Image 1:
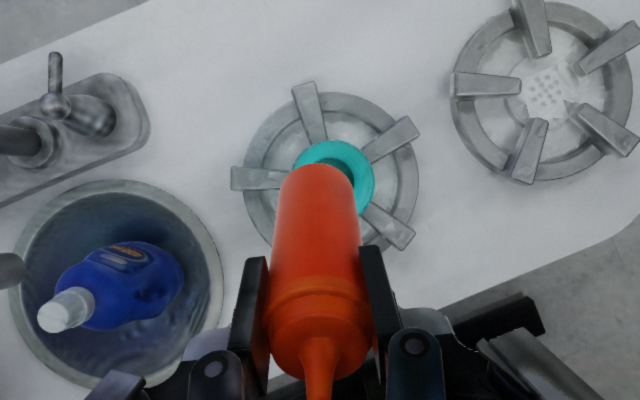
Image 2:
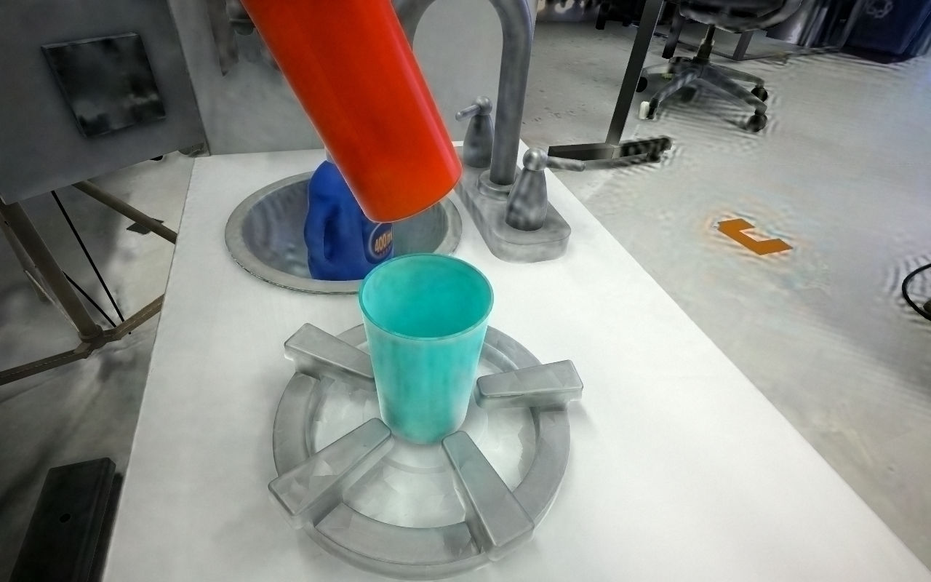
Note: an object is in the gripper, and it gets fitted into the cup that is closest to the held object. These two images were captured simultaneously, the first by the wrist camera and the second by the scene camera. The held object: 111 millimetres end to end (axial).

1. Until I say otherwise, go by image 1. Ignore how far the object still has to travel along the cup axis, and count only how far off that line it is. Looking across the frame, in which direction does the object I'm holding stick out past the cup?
To the left.

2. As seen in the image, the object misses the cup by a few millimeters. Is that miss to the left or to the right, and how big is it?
To the left, 8.8 mm

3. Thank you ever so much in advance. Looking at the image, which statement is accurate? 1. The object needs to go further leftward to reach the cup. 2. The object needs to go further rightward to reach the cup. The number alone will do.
2

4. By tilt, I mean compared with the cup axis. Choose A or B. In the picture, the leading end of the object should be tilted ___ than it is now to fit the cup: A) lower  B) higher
A

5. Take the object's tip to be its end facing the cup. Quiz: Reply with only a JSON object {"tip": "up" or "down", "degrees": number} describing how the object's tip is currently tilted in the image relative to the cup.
{"tip": "up", "degrees": 27.3}

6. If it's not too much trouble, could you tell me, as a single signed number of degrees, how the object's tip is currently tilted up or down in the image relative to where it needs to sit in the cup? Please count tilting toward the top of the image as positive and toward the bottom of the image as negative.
+27.3°

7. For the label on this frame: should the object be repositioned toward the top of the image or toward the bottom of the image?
Top

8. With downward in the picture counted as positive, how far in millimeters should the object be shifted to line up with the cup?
-6.5 mm
